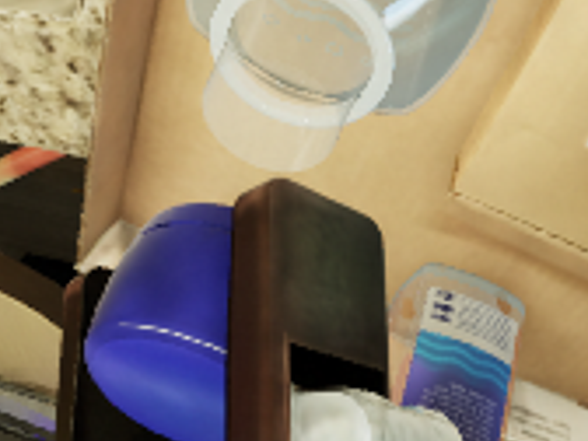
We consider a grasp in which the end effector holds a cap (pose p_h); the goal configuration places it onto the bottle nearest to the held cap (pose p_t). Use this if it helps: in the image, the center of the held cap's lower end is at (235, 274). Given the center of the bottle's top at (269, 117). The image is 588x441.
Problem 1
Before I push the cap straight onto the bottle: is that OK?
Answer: No. Shift the cap 5.0 mm to the left and 6.9 mm toward the viewer. Then slide it straight on.
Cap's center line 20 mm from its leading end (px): (186, 386)
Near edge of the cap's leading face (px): (265, 212)
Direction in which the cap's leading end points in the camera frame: [0.32, -0.70, 0.64]
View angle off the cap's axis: 54 degrees
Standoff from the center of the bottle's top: 26.0 mm
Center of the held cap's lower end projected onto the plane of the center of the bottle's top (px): (285, 158)
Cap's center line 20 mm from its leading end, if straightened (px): (187, 386)
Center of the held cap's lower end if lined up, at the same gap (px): (215, 232)
